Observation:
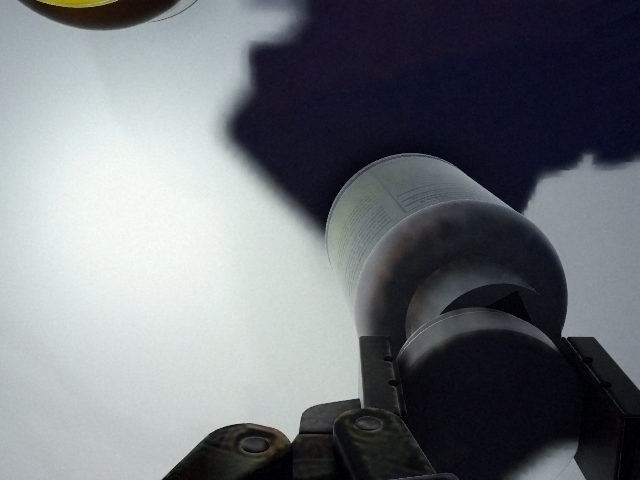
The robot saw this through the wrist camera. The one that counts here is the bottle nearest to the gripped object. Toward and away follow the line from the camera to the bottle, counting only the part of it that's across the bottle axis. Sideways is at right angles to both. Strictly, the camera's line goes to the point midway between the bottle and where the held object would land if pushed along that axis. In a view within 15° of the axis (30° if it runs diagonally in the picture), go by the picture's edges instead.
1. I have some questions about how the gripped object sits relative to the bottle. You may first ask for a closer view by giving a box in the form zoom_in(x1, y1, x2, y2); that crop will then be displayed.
zoom_in(290, 130, 640, 480)
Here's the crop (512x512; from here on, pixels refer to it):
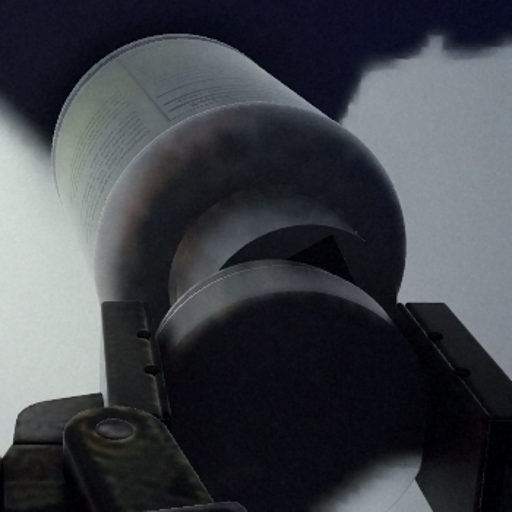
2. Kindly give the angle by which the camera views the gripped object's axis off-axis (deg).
27.4°
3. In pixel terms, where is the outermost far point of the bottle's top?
(347, 393)
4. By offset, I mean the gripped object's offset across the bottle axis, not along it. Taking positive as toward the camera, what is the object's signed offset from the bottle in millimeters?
-1.1 mm
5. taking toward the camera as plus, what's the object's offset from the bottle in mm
-1.1 mm
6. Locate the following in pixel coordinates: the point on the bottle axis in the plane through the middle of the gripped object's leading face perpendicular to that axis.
(310, 336)
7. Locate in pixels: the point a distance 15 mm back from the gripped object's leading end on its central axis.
(287, 420)
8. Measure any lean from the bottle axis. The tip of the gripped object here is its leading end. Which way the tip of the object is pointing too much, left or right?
It points too much to the right.
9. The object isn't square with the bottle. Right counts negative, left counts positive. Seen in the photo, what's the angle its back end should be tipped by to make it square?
-4.3°
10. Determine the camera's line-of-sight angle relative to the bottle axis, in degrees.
32.0°
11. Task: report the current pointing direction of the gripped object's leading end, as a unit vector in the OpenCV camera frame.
[0.02, -0.25, 0.97]
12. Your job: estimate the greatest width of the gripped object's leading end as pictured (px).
241 px
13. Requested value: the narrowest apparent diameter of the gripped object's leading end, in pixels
217 px
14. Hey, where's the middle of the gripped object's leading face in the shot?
(267, 372)
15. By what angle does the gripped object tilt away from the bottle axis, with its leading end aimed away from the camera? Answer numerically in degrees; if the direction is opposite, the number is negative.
6.5
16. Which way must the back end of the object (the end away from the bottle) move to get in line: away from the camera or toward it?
Away from the camera
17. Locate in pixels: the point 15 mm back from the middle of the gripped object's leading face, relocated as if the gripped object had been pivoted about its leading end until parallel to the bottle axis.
(300, 424)
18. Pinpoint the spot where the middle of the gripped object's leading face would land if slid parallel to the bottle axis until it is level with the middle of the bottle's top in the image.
(256, 355)
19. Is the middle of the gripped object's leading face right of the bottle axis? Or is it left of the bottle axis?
Left
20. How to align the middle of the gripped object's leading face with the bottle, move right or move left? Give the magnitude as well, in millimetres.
Right, 8.4 mm
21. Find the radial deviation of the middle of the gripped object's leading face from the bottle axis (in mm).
8.5 mm
